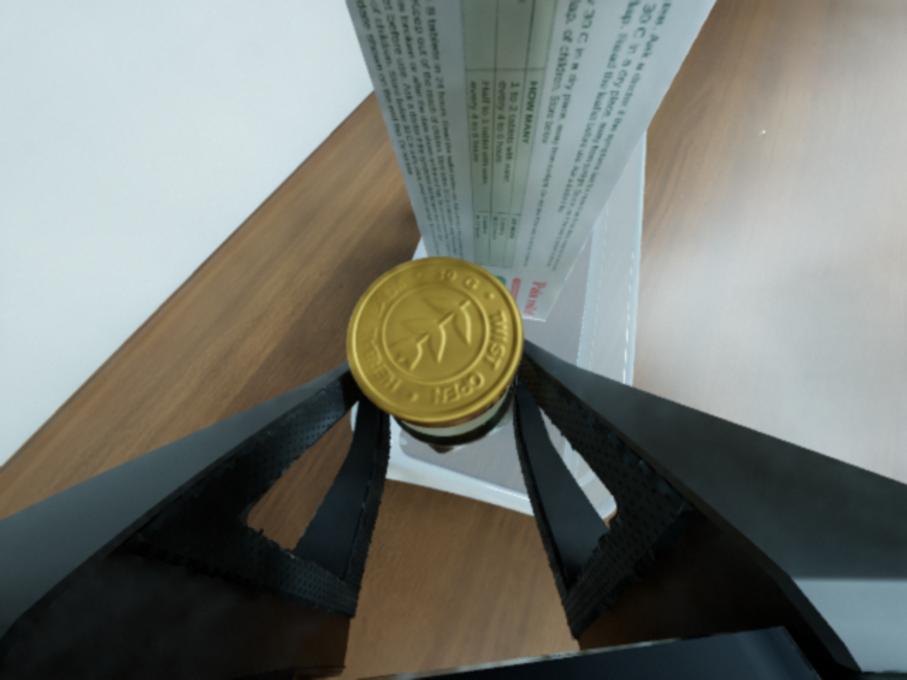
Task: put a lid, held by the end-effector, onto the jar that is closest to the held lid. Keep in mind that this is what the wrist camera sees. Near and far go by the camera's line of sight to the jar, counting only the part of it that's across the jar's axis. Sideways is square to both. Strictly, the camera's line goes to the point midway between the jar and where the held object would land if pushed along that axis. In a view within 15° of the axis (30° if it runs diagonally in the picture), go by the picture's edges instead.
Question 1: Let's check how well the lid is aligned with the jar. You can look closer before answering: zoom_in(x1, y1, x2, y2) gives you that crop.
zoom_in(310, 240, 610, 540)
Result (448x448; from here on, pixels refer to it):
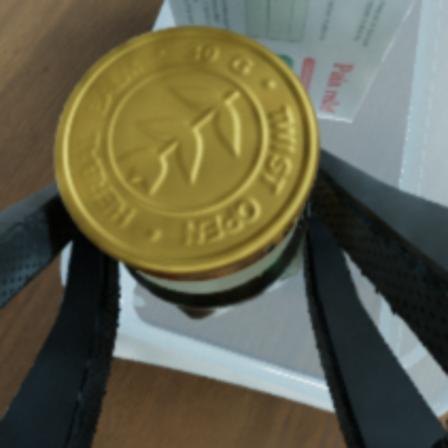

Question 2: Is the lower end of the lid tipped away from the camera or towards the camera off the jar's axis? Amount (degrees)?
3 deg away

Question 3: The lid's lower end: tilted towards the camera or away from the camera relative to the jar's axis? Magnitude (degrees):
3 deg away

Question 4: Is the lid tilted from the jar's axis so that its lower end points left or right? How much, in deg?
1 deg left

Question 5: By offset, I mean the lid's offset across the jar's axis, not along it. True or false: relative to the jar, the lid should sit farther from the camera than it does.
False

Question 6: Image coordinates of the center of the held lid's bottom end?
(191, 157)

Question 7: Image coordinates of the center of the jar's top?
(200, 187)

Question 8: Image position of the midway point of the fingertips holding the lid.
(202, 164)

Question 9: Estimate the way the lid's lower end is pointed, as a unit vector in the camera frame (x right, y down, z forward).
[0.06, 0.34, 0.94]

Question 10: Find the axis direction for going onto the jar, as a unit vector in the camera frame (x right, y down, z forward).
[0.09, 0.37, 0.92]

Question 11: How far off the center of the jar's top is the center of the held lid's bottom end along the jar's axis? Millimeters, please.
5 mm

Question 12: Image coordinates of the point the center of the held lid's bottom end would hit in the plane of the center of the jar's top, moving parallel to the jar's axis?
(195, 167)

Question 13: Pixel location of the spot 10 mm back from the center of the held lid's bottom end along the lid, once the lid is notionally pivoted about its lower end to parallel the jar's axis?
(181, 132)
